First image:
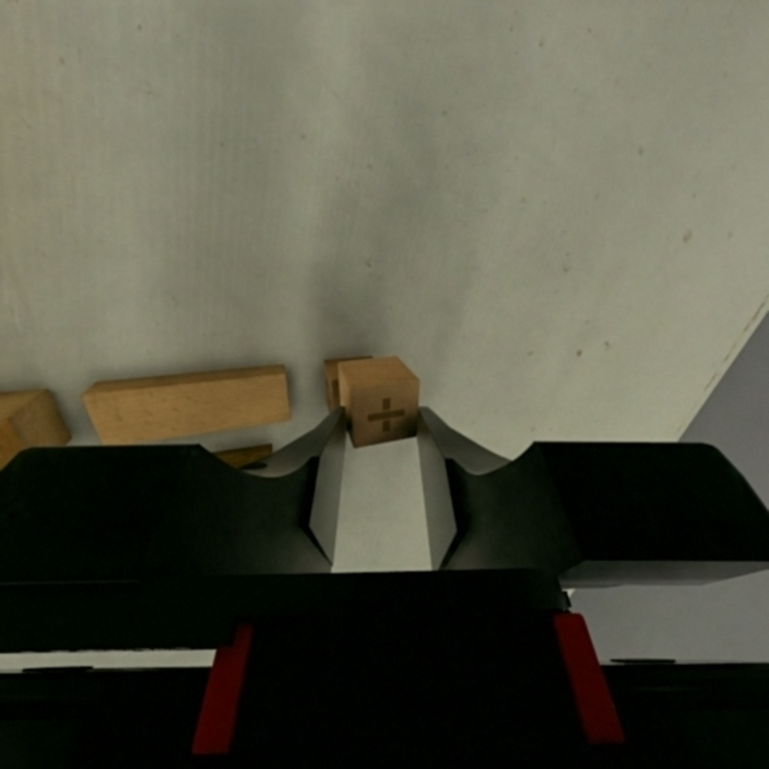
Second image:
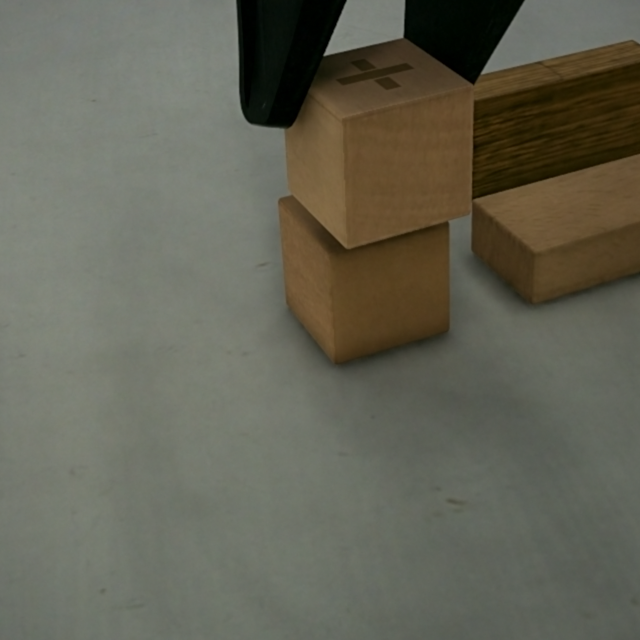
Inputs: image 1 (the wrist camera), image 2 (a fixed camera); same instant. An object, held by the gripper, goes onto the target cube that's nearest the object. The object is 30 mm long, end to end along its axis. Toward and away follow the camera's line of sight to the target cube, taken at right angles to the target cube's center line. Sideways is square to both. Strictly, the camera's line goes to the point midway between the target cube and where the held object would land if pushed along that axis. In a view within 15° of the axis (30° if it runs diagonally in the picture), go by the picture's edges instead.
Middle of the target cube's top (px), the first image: (360, 402)
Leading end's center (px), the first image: (368, 385)
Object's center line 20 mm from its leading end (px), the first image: (379, 404)
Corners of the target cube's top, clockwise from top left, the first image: (331, 379), (387, 374), (385, 421), (333, 429)
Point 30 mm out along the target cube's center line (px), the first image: (375, 432)
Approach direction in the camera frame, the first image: [-0.30, -0.42, 0.85]
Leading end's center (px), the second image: (377, 203)
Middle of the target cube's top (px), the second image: (361, 209)
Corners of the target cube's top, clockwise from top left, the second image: (275, 197), (392, 167), (452, 221), (328, 255)
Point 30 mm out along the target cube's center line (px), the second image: (356, 87)
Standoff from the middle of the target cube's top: 9 mm
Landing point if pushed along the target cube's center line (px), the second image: (379, 238)
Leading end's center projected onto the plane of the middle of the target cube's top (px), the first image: (364, 378)

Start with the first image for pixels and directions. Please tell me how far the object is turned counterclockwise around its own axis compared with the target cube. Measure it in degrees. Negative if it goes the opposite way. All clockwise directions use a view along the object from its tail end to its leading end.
1.8

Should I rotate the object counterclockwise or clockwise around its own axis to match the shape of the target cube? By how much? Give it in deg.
1.8° clockwise

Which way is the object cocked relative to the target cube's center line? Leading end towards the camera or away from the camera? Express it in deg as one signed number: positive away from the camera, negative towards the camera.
0.6

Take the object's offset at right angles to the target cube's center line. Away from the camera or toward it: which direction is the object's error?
Toward the camera.

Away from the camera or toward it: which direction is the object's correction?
Away from the camera.

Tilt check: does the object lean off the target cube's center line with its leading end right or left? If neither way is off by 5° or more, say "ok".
ok

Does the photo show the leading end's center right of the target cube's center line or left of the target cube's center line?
Right

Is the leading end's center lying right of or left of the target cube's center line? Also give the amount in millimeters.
8 mm right
